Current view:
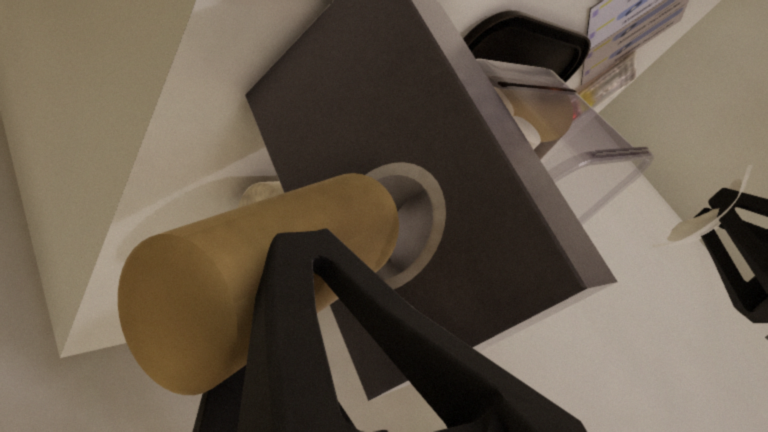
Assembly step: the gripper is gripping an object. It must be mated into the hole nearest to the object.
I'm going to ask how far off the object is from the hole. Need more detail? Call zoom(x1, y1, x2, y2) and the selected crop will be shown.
zoom(80, 0, 510, 430)
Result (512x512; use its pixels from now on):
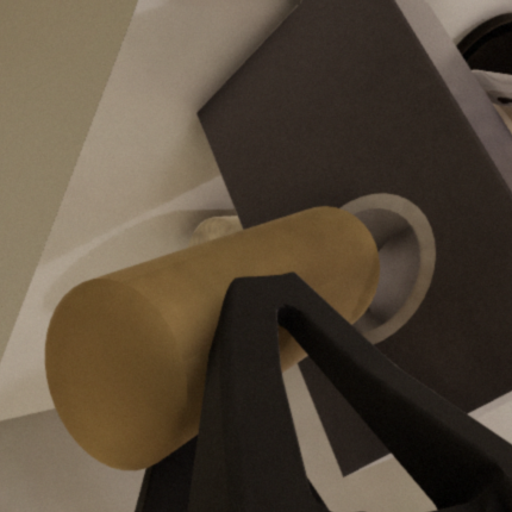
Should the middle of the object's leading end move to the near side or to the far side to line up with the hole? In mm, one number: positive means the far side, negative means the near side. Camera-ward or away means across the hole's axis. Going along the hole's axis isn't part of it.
0
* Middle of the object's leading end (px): [321, 272]
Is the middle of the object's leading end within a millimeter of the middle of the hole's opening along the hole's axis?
No
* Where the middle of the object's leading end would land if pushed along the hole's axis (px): [358, 275]
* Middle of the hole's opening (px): [359, 272]
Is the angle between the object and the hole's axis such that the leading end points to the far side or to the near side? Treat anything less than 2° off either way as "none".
Far side
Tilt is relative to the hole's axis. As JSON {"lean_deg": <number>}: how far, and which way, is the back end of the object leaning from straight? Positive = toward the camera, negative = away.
{"lean_deg": 5.5}
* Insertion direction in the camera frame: [0.56, 0.07, 0.83]
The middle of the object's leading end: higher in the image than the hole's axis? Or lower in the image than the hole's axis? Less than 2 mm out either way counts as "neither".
neither
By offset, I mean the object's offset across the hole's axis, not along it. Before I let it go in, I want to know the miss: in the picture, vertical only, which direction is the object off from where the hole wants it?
Down
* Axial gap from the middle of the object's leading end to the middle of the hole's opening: 19 mm
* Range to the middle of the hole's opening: 18.2 cm
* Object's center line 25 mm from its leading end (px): [266, 300]
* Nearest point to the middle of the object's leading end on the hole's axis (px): [322, 268]
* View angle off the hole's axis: 34.4°
